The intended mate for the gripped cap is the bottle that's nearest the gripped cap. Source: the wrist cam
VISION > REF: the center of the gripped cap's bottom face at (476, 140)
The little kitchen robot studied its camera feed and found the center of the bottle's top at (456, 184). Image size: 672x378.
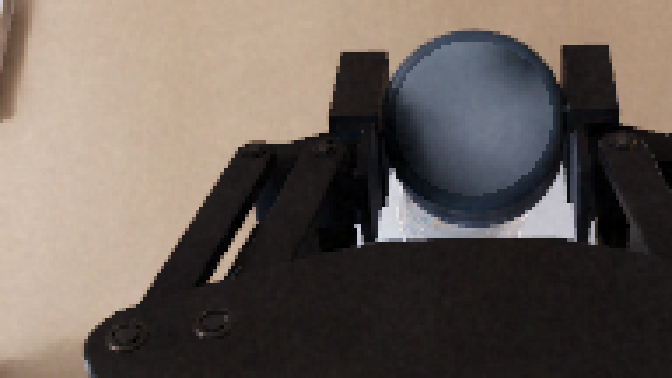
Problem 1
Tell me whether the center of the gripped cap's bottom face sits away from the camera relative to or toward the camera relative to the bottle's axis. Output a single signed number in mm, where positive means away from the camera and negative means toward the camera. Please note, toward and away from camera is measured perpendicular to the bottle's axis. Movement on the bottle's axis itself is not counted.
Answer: -10.4
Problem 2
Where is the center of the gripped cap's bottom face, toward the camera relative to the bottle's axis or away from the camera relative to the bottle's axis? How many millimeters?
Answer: Toward, 10.4 mm
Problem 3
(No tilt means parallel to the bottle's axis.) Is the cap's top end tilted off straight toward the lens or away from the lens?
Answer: Toward the lens, 6 degrees.
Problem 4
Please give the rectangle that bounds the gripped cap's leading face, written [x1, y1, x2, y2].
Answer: [389, 56, 564, 227]
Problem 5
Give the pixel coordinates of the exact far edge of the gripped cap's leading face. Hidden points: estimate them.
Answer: (463, 57)
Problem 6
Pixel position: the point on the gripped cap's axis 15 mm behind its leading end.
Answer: (473, 120)
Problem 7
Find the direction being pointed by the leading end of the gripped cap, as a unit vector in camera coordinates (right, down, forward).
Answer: [0.07, 0.21, 0.98]
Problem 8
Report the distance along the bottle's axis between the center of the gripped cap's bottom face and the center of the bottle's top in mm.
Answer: Can't tell exactly at this size: probably 49 to 75 mm. A closer look would settle it.
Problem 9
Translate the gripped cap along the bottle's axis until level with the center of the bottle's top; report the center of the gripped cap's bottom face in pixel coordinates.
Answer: (486, 224)
